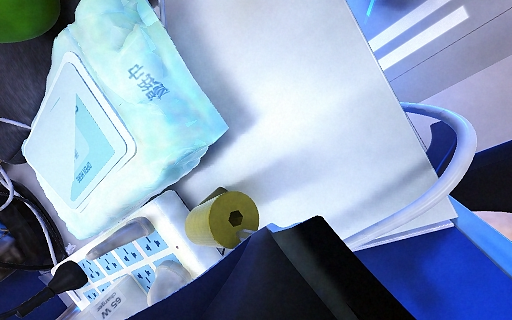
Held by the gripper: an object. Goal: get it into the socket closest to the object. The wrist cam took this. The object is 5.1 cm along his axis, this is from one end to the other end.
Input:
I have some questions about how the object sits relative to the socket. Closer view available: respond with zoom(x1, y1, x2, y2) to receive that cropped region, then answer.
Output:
zoom(200, 180, 300, 280)
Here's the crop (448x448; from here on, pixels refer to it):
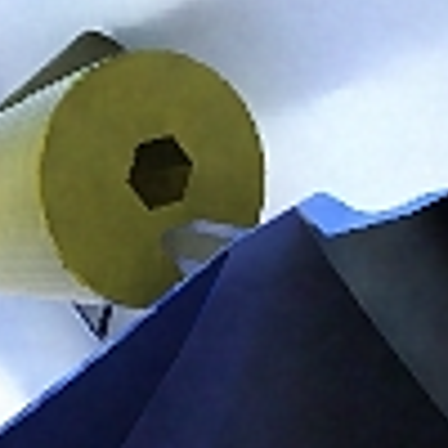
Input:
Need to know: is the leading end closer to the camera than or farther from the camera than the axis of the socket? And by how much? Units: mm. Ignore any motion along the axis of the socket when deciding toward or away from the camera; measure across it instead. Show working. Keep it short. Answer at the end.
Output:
Leading end at (170, 242), socket at (160, 172)
Gap along the axis ≈ 2.8 mm
Pushed straight in, it lands at (159, 242)
Its miss has a component of 6.5 px closer to the camera
Scale that way ≈ 8.01 px/mm
Offset = 6.5 / 8.01 = 0.8 mm
Answer: closer, 0.8 mm
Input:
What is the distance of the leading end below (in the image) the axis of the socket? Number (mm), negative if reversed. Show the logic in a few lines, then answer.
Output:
Leading end at (170, 242), socket at (160, 172)
Gap along the axis ≈ 2.8 mm
Pushed straight in, it lands at (159, 242)
Its miss has a component of 69.8 px down in the image
Scale that way ≈ 9.19 px/mm
Offset = 69.8 / 9.19 = 7.6 mm
Answer: +7.6
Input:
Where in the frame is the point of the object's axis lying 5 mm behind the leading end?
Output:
(192, 247)
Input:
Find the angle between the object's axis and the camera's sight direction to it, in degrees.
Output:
28°
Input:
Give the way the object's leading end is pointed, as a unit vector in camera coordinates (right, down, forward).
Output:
[-0.53, 0.20, 0.82]
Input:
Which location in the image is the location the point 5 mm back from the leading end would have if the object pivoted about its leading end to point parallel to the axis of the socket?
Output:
(190, 241)
